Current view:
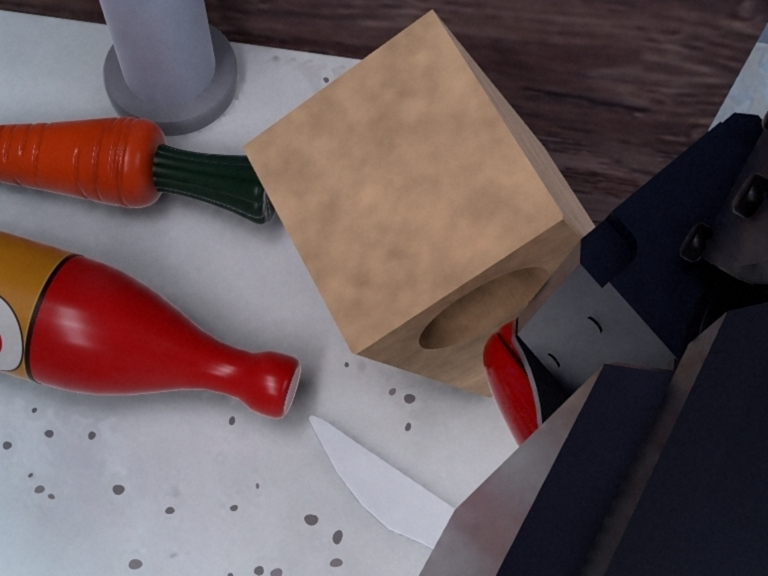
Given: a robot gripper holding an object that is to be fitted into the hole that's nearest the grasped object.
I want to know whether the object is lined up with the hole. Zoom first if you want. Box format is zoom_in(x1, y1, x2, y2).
zoom_in(320, 190, 560, 430)
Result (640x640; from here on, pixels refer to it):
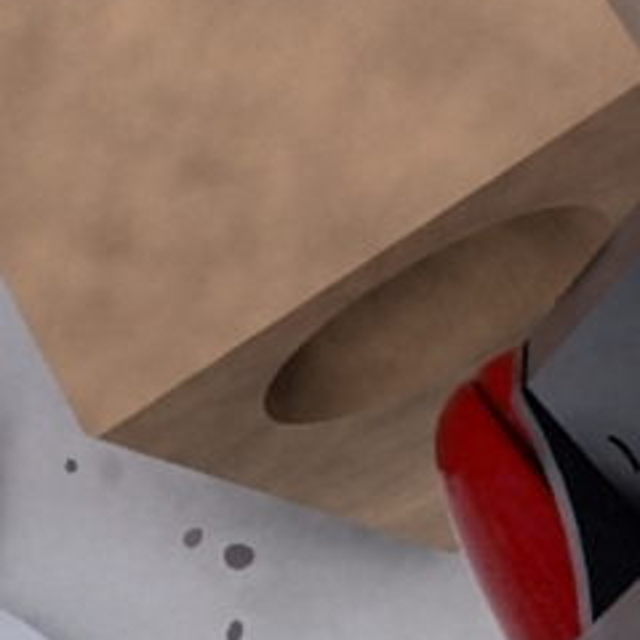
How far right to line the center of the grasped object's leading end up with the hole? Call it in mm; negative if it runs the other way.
0
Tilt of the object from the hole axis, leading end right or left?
Left
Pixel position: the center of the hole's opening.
(436, 318)
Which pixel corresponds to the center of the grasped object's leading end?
(475, 374)
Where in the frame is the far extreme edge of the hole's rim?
(463, 363)
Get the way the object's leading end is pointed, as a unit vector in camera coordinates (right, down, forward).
[-0.62, -0.73, 0.30]
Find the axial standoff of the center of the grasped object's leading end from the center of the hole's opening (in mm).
6
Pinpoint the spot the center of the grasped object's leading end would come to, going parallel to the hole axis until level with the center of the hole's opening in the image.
(440, 315)
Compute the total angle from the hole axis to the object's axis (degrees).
10.9
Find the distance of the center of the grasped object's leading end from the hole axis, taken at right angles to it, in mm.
0
